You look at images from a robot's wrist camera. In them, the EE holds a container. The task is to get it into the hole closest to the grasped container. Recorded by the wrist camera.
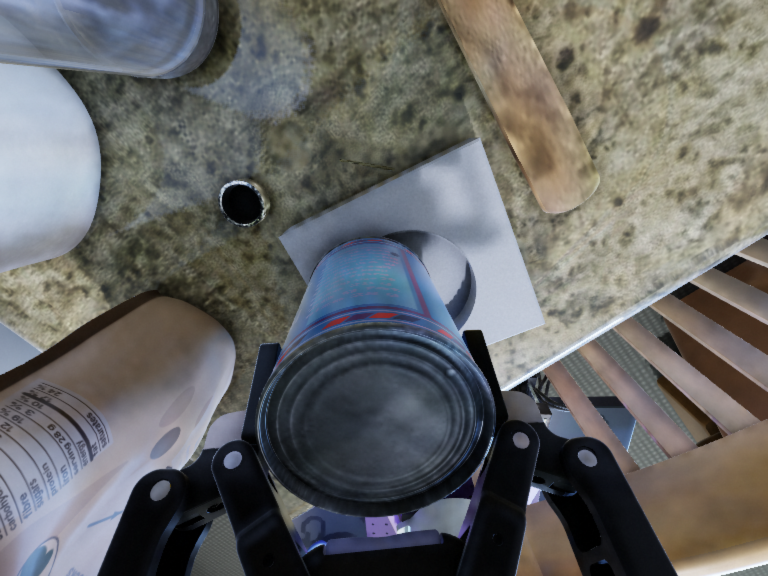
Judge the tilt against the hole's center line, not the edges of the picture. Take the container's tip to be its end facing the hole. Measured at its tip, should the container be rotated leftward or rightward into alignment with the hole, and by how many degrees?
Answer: Rightward, 5°
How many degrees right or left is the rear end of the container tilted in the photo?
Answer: 5° right.
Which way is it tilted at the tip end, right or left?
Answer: left
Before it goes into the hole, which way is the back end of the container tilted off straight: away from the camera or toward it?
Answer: The back end is tilted 2° toward the camera.
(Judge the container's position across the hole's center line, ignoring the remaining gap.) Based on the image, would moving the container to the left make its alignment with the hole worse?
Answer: Yes
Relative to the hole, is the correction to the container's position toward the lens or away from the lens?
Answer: Toward the lens
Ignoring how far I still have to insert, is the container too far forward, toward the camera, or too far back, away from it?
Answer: It's too far back.
